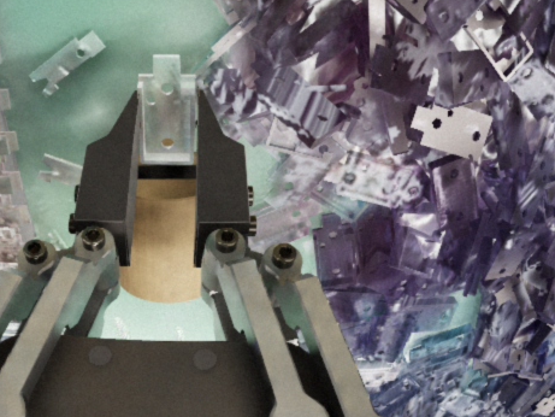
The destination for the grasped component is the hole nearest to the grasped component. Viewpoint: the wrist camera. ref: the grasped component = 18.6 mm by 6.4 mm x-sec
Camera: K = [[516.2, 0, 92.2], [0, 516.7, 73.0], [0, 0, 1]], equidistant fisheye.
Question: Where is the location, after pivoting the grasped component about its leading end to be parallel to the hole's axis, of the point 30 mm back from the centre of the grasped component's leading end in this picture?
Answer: [164, 75]
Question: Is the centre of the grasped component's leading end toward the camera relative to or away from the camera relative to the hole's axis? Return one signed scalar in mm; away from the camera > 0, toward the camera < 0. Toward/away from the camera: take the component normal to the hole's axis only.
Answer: 1
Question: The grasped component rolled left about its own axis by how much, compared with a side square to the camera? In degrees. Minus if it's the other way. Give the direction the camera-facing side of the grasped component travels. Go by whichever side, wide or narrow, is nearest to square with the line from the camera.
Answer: 3
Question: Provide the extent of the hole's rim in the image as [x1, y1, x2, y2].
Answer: [135, 165, 200, 178]
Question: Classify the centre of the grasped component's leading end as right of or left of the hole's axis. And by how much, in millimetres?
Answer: 0 mm
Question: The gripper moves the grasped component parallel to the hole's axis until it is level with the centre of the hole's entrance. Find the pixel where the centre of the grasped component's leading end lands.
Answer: [167, 171]
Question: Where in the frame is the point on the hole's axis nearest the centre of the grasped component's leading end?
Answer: [168, 160]
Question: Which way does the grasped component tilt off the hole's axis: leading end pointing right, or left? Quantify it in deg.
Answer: Left, 1°
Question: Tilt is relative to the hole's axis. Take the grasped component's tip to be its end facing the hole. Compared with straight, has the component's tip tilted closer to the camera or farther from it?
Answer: Farther from the camera.
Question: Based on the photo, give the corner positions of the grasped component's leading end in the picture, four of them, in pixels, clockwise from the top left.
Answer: [141, 153], [194, 154], [193, 165], [139, 164]
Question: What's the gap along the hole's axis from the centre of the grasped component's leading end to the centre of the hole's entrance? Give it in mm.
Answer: 5 mm
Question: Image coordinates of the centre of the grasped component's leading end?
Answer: [167, 159]
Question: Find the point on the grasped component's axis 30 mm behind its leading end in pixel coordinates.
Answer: [166, 81]
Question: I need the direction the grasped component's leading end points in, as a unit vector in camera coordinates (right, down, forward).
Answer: [0.08, 0.91, 0.41]
